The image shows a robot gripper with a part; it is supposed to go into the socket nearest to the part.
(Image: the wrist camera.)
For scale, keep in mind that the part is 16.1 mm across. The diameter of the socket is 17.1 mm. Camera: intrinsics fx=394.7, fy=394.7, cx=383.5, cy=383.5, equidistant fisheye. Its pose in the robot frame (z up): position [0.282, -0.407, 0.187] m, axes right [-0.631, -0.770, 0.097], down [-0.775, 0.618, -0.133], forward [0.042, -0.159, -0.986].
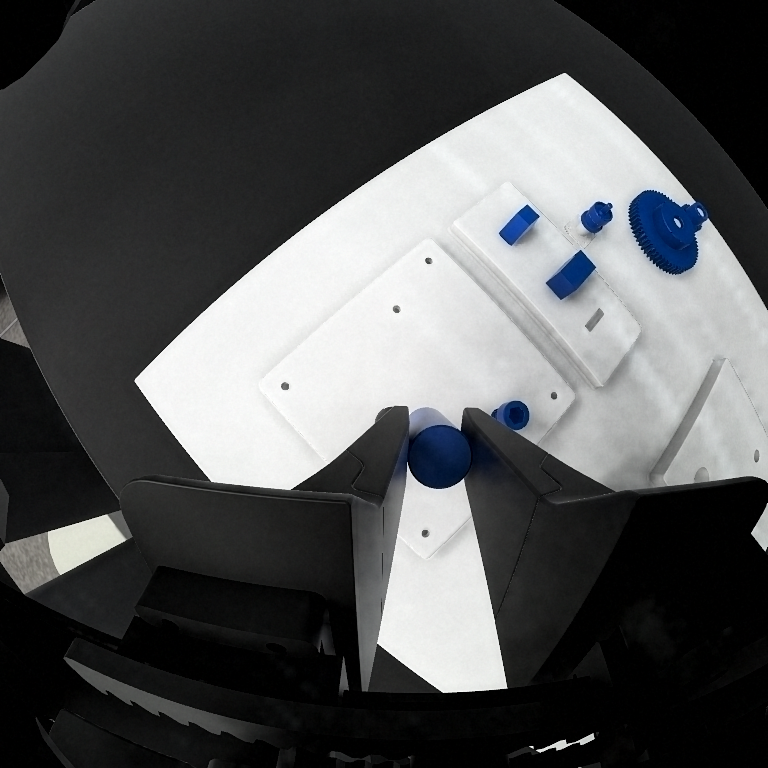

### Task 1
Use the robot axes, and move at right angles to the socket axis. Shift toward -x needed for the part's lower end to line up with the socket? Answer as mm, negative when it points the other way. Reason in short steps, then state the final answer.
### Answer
Move to the right ≈ -7.7 mm, along [-0.63, -0.77, 0.00]
Move toward the bottom of the picture ≈ -2.5 mm, along [-0.77, 0.63, 0.00]
x: -7.7 × -0.63 + -2.5 × -0.77 = 6.8 mm
=> -6.8
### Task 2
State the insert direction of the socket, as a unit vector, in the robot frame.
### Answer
[0.00, 0.00, -1.00]
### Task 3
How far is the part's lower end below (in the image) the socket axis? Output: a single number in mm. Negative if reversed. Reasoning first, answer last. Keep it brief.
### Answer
Leading end at (425, 429), socket at (394, 424)
Gap along the axis ≈ 30.6 mm
Pushed straight in, it lands at (411, 430)
Its miss has a component of 5.8 px toward the bottom of the picture
Scale that way ≈ 2.27 px/mm
Offset = 5.8 / 2.27 = 2.6 mm
=> 2.6
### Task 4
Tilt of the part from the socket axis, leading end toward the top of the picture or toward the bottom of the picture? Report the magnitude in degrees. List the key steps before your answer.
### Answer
Leading end at (425, 429)
30 mm back along its center line: (433, 443)
If it were straight, that would be at (446, 426)
The difference has a component of 16.8 px toward the bottom of the picture
At about 3.44 px/mm, that's 16.8 / 3.44 = 4.9 mm
Its tail end leans asin(4.9 / 30) = 9° that way, so its leading end points toward the top of the picture
=> up, 9 degrees
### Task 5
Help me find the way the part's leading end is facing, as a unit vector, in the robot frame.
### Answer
[0.04, -0.20, -0.98]
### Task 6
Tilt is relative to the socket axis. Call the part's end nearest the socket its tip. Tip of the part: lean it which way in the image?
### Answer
Left
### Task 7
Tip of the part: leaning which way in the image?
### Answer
Right
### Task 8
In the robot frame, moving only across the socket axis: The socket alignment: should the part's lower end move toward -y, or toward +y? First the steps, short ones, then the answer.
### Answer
Move to the right ≈ -7.7 mm, along [-0.63, -0.77, 0.00]
Move toward the bottom of the picture ≈ -2.5 mm, along [-0.77, 0.63, 0.00]
y: -7.7 × -0.77 + -2.5 × 0.63 = 4.4 mm
=> +y
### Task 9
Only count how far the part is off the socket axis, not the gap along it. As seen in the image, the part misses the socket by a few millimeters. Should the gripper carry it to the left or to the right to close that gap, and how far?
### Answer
To the left, 7.7 mm
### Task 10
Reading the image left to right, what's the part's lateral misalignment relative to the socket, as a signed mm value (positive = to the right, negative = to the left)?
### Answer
+7.7 mm
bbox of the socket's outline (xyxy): [374, 405, 413, 444]
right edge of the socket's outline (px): (413, 424)
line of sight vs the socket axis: 7 degrees
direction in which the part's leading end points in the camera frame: [0.03, -0.03, 1.00]
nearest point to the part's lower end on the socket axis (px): (404, 422)
